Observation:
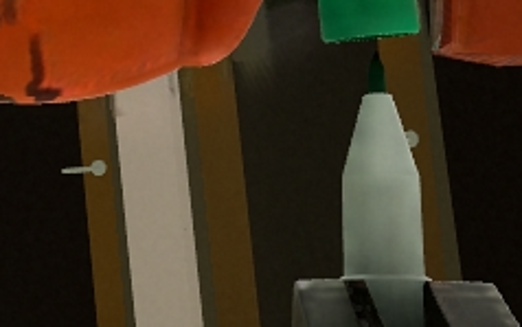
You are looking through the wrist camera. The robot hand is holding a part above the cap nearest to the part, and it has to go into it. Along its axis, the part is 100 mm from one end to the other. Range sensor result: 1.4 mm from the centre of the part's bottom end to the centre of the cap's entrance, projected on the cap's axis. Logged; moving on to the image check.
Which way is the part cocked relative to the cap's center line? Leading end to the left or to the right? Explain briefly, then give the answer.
Leading end at [375, 50]
20 mm back along its center line: [382, 233]
If it were straight, that would be at [395, 232]
The difference has a component of 13.1 px to the left
At about 9.35 px/mm, that's 13.1 / 9.35 = 1.4 mm
Its back end leans asin(1.4 / 20) = 4° that way, so its leading end points to the right
Answer: Right
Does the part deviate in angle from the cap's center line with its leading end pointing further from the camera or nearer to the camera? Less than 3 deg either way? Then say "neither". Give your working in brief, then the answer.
If it were straight, the part would be seen about 88° from end-on
It's seen about 80° from end-on
Its back end leans 88 - 80 = 8° nearer to the camera, so its leading end points further from the camera
Answer: Further
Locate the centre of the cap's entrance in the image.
[371, 37]
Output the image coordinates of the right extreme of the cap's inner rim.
[414, 33]
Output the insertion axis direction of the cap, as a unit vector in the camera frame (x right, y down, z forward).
[-0.09, -0.99, 0.12]
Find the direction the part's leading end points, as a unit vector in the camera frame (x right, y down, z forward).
[0.01, -0.97, 0.24]
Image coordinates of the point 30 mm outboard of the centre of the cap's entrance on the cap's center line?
[401, 312]
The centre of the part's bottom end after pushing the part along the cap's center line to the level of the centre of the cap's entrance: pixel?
[374, 37]
